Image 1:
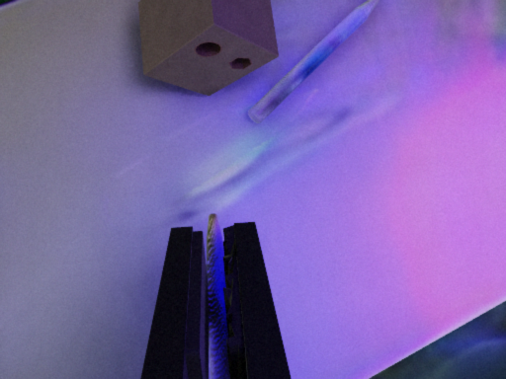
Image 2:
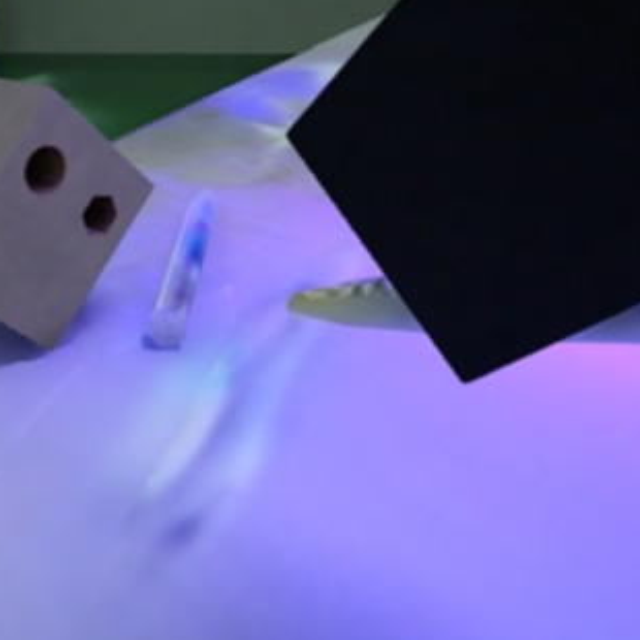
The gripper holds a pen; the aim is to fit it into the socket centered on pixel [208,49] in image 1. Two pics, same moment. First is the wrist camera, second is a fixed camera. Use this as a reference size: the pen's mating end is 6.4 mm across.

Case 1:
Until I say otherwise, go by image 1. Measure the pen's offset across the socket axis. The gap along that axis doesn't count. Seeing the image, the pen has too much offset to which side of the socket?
The left
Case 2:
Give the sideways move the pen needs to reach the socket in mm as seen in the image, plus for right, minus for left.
+5 mm
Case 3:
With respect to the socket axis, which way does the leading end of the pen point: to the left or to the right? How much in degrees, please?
Right, 1°
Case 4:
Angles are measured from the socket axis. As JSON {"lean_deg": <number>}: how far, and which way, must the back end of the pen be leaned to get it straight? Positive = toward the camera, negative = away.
{"lean_deg": -22}
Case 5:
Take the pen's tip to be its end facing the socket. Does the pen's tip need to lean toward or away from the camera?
It needs to lean toward the camera.
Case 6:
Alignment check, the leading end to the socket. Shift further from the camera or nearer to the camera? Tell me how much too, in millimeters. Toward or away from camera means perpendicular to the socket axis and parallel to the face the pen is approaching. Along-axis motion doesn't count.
Nearer, 5 mm
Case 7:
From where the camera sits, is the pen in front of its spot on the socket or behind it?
behind
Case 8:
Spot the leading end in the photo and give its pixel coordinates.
(212,214)
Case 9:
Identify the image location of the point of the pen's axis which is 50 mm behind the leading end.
(222,356)
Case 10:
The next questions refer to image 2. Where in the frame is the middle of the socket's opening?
(45,170)
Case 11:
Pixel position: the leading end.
(293,305)
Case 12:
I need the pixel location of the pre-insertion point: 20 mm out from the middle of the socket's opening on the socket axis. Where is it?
(108,190)
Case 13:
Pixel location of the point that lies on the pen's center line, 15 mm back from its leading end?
(397,303)
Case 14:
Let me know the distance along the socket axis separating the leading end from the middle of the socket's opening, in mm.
64 mm
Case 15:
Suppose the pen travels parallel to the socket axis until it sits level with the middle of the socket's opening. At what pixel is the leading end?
(26,199)
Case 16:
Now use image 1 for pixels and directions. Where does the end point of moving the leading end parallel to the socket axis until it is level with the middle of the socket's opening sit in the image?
(196,57)
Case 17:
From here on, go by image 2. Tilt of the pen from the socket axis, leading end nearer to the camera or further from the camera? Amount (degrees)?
Further, 12°
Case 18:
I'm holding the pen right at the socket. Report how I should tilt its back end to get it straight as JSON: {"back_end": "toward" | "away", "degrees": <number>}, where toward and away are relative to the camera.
{"back_end": "away", "degrees": 12}
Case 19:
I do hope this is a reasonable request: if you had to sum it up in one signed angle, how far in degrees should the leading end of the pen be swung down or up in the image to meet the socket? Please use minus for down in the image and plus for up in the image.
+18°
